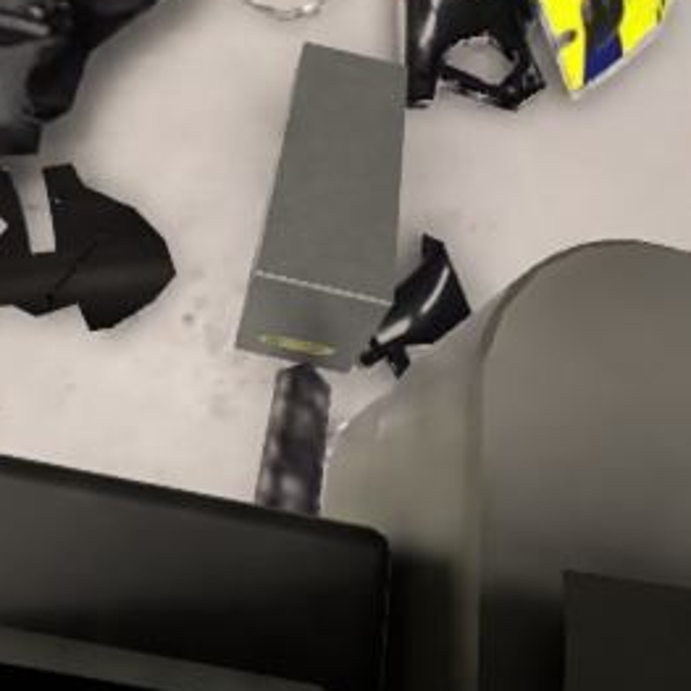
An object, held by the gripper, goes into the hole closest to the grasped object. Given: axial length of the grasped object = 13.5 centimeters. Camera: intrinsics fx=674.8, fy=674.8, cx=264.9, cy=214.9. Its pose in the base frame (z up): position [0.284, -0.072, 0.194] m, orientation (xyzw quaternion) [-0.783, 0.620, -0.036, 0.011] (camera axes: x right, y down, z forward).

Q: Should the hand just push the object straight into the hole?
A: Not yet. Swing the object's back end 4 degrees toward the camera, pivoting on its leading end. Shift the object 2 mm left and 7 mm toward the camera. Then push it straight in.
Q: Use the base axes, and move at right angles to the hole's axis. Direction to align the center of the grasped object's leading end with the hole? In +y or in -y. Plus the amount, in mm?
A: +y, 3 mm
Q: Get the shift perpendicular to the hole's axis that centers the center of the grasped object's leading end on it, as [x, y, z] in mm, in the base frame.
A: [3.5, 2.7, 5.3]
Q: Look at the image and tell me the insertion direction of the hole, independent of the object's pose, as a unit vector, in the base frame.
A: [0.84, 0.00, -0.55]
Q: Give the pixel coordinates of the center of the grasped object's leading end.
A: (304, 361)
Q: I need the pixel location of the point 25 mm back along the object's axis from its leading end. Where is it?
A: (288, 487)
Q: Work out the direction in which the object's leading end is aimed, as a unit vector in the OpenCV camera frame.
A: [0.15, -0.83, 0.54]
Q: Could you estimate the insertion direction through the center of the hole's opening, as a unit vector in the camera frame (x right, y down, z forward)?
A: [0.17, -0.78, 0.60]
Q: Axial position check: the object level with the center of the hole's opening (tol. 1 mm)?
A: Yes
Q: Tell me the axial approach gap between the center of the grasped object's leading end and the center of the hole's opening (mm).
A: 0 mm
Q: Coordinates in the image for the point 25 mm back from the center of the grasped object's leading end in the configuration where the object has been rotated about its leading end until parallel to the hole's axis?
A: (286, 484)
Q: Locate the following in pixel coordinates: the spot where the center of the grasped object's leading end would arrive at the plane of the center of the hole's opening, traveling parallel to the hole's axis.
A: (304, 361)
